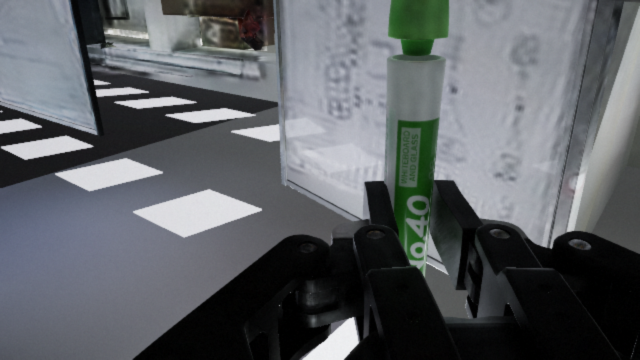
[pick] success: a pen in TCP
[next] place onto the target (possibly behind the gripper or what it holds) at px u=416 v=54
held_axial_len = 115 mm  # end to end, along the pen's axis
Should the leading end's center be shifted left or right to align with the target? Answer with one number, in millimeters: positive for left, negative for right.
0.0
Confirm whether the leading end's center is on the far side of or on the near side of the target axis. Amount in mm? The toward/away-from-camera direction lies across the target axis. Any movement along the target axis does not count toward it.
Hard to tell from this view: probably between 9.0 mm to the near side and 1.0 mm to the far side. A closer look or another angle would help.
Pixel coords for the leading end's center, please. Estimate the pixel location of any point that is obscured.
(416, 57)
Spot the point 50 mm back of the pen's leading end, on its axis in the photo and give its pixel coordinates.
(407, 201)
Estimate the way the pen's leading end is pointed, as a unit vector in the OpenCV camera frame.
[-0.02, -0.92, -0.39]
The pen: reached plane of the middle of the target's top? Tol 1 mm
Yes
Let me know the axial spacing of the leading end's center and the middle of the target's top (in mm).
0.4 mm
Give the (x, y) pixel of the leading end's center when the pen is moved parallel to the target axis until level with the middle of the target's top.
(416, 55)
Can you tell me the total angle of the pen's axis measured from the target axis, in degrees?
0 deg
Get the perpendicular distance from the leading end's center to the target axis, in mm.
3.4 mm
